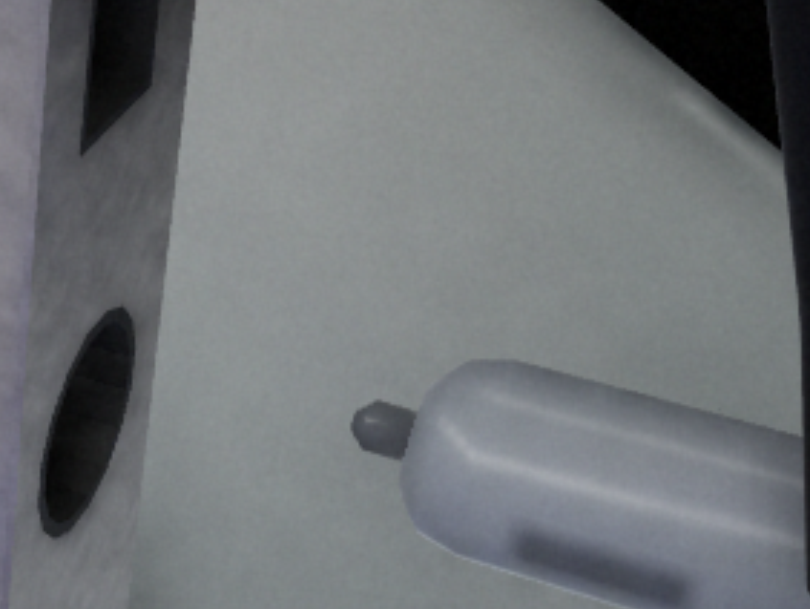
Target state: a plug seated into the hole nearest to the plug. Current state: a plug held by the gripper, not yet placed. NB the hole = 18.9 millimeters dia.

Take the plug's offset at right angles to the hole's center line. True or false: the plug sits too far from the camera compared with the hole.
True
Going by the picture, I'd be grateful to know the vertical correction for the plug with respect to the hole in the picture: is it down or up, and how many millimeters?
Down, 7.2 mm
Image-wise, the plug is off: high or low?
High
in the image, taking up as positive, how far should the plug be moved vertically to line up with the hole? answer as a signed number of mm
-7.2 mm
